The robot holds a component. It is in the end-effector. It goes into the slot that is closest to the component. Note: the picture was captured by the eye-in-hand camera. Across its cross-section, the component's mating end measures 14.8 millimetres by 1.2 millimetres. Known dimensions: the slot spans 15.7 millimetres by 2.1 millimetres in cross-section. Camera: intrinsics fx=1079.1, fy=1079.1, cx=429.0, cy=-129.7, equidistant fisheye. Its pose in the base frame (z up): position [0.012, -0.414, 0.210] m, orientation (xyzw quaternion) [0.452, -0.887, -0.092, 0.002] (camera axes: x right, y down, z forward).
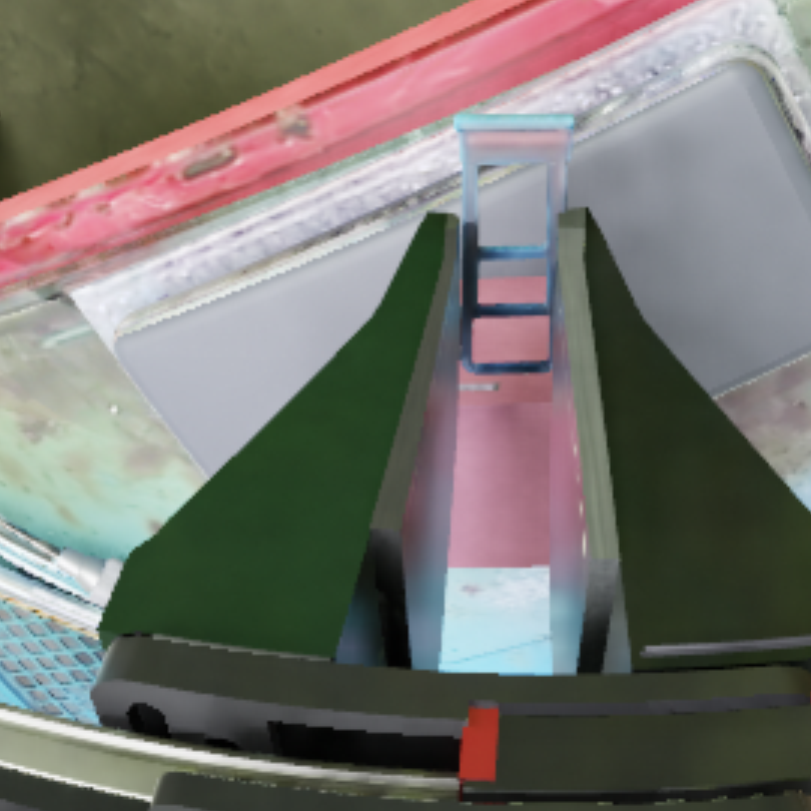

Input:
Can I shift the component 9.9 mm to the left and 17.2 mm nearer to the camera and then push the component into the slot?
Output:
No. That move goes the wrong way. Tilt the component's rear end 4 deg to the left and 3 deg nearer to the camera, pivoting on its leading end. Turn it 3 deg clockwise, as seen from its rear end. Move the component 9.9 mm to the left and 17.2 mm further from the camera. Then push it straight in.
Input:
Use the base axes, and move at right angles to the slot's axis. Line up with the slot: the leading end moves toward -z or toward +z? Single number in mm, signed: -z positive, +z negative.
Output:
+16.3
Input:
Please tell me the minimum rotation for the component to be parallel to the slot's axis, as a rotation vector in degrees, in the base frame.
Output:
[-2, -2, 4]
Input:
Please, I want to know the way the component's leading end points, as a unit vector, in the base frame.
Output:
[-0.81, 0.58, 0.05]
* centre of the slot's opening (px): (447, 387)
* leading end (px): (509, 373)
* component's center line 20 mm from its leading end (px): (512, 258)
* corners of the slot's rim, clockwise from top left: (403, 384), (494, 383), (493, 390), (401, 391)
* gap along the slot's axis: 14.7 mm
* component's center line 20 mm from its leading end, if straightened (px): (503, 262)
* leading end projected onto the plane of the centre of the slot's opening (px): (513, 445)
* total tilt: 5 deg
